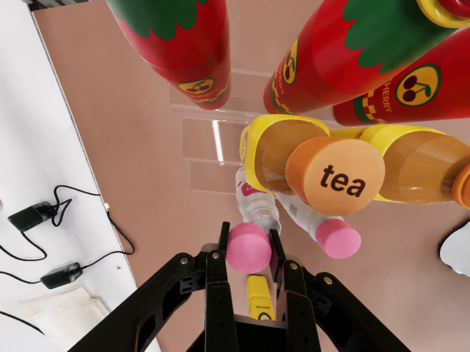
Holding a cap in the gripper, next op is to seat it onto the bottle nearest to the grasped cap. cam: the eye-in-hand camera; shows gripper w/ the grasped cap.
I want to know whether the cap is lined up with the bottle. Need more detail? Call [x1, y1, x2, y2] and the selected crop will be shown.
[180, 190, 280, 290]
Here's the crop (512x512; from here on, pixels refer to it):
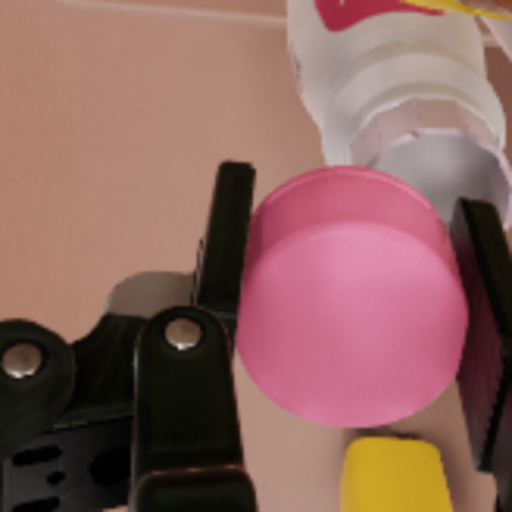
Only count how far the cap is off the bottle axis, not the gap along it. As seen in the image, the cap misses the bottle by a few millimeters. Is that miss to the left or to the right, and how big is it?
To the left, 19.7 mm
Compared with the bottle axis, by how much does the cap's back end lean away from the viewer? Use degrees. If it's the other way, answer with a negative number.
-4
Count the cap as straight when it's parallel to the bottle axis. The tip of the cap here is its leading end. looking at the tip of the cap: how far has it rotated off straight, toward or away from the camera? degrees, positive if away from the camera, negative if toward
+4°
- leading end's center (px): (345, 258)
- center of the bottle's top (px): (435, 201)
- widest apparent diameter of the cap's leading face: 211 px
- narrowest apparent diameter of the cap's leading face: 186 px
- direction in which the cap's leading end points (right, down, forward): [0.03, -0.21, 0.98]
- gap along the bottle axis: 12.7 mm
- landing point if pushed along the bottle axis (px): (339, 215)
